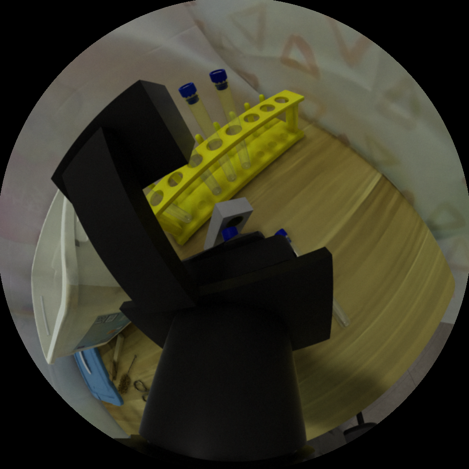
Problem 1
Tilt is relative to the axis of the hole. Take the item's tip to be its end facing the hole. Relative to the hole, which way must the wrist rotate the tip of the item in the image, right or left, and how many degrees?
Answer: Left, 10.2 degrees
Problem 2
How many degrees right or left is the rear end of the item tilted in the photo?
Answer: 10.2° left.
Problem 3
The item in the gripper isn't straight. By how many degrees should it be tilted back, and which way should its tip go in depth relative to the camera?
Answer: 6.1°, tip away from the camera
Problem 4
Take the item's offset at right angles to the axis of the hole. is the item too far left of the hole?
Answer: yes
